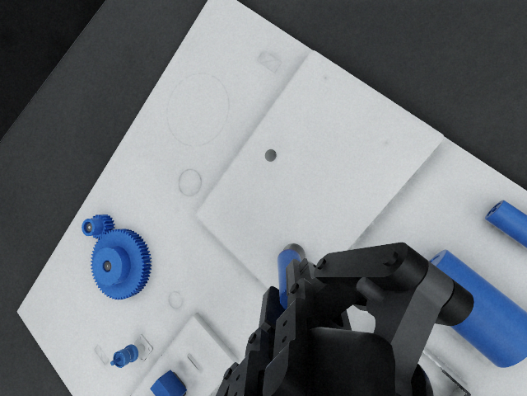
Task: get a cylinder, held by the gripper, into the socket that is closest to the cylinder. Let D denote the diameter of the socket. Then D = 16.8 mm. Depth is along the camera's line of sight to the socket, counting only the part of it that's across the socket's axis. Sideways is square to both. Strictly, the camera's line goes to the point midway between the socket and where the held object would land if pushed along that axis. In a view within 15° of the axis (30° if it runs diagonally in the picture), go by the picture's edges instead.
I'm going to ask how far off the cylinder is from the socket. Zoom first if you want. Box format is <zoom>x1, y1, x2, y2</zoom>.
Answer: <zoom>230, 210, 330, 310</zoom>
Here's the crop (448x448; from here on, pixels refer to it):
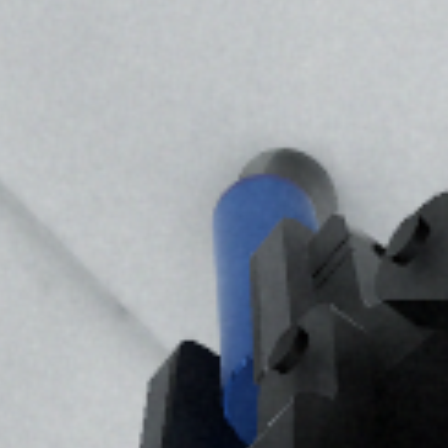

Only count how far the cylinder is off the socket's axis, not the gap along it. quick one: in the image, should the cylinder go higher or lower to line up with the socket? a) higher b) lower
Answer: a

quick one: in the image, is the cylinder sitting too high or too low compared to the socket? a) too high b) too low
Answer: b

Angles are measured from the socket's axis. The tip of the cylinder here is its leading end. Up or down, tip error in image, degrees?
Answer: Up 24°

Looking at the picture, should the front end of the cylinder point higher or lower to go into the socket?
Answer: lower

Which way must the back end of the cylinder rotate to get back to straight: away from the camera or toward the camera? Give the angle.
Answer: Away from the camera, 13°

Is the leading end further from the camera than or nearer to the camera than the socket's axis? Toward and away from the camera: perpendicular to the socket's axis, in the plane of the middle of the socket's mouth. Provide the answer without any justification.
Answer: further

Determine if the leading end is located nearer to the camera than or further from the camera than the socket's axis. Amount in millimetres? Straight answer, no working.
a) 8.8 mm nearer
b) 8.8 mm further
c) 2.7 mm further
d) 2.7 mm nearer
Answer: c

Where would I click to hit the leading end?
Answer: (263, 221)

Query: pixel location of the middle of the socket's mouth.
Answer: (284, 203)

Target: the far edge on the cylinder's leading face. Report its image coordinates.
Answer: (218, 246)

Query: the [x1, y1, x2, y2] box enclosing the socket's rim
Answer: [233, 148, 336, 257]

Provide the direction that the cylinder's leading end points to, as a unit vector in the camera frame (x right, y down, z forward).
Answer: [0.00, -0.25, 0.97]

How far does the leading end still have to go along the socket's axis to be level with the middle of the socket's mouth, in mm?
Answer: 5.0 mm

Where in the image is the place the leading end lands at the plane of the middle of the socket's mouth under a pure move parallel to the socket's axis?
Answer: (273, 216)
